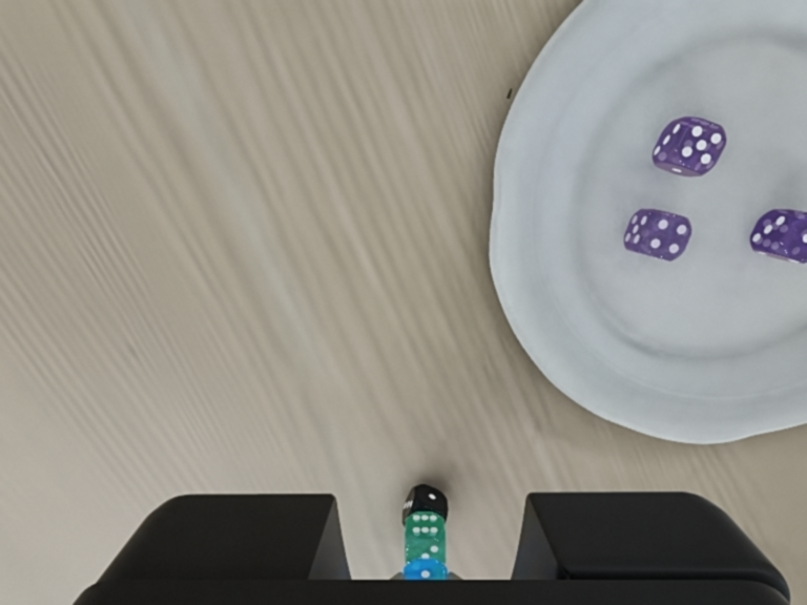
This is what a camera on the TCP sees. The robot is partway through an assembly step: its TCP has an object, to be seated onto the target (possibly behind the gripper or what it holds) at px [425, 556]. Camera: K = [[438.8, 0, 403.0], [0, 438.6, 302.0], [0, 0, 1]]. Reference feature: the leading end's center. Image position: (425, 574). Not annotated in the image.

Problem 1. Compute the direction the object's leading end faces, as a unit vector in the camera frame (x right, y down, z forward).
[0.03, -0.22, 0.97]

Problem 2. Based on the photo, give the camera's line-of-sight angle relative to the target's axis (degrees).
43

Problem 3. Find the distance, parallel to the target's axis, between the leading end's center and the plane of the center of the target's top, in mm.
5.4 mm

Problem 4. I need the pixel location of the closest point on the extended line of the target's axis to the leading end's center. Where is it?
(425, 569)

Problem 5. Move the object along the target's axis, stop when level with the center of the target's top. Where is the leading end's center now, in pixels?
(424, 560)

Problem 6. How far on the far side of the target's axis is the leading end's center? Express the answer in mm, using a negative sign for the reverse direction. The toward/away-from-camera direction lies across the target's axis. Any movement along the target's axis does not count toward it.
+1.8

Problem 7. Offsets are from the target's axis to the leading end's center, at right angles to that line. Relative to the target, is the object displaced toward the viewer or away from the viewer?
Away from the viewer

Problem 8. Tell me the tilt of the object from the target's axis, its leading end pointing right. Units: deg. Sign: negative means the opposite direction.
0

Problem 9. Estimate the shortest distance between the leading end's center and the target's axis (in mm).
1.8
